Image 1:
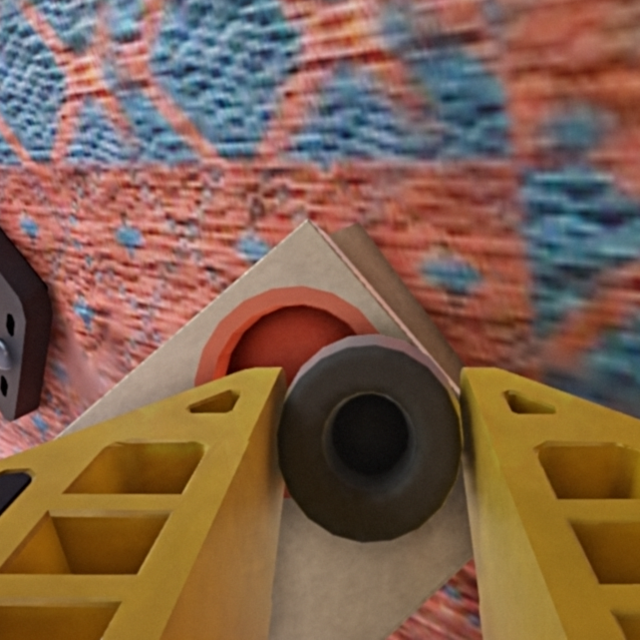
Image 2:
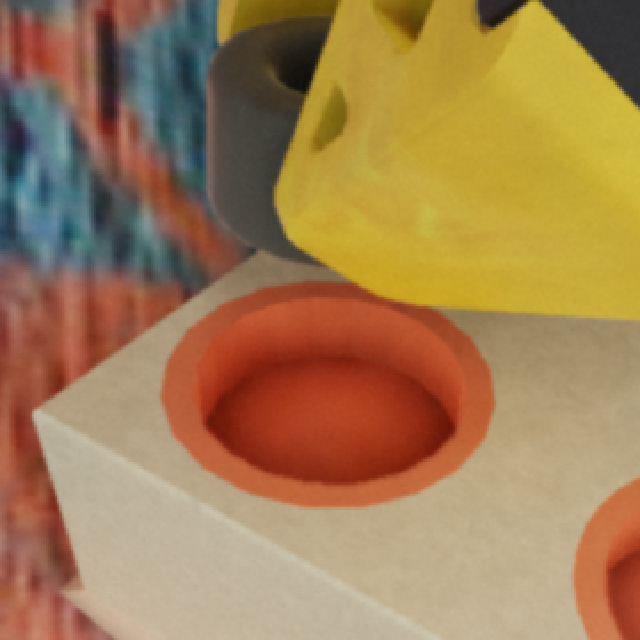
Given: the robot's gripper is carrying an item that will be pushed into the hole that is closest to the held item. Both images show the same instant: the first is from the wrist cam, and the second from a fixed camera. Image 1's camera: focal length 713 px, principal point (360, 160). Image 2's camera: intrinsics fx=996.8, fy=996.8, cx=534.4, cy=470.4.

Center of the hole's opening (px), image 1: (293, 389)
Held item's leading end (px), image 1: (370, 427)
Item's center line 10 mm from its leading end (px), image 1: (369, 437)
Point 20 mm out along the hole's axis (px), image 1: (269, 405)
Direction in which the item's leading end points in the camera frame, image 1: [0.03, 0.22, 0.97]
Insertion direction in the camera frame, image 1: [0.07, 0.20, 0.98]
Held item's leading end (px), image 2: (342, 200)
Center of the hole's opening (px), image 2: (333, 382)
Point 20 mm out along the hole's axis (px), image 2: (336, 213)
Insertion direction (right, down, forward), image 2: [-0.16, 0.66, 0.73]
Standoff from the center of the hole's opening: 12 mm
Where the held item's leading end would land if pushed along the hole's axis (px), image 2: (340, 297)
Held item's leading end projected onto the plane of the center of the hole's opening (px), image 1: (375, 414)
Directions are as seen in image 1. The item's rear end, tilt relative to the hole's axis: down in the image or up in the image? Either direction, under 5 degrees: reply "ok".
ok
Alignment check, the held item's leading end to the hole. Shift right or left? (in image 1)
Left
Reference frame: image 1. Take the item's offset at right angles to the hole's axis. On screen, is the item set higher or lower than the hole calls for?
lower
